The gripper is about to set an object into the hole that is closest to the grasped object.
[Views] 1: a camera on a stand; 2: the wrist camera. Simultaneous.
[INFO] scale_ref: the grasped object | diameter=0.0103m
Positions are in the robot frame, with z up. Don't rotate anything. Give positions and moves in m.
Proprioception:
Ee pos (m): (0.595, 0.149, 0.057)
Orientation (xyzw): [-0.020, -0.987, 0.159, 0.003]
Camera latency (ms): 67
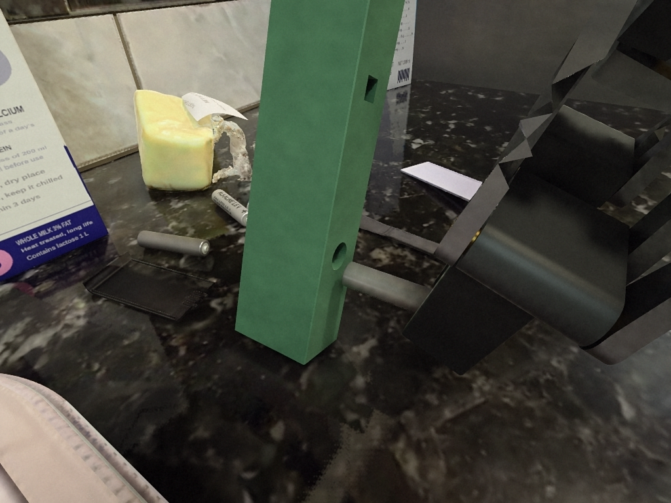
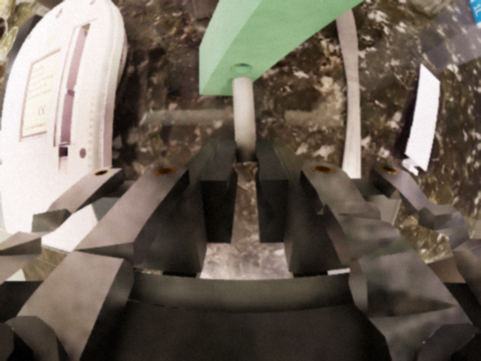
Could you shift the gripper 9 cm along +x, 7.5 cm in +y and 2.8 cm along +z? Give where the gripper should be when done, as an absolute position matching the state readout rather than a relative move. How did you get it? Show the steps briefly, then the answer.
Now at (0.595, 0.149, 0.057)
Move by (0.090, 0.075, 0.028)
x: 0.595 + 0.090 = 0.685
y: 0.149 + 0.075 = 0.224
z: 0.057 + 0.028 = 0.085
Answer: (0.685, 0.224, 0.085)
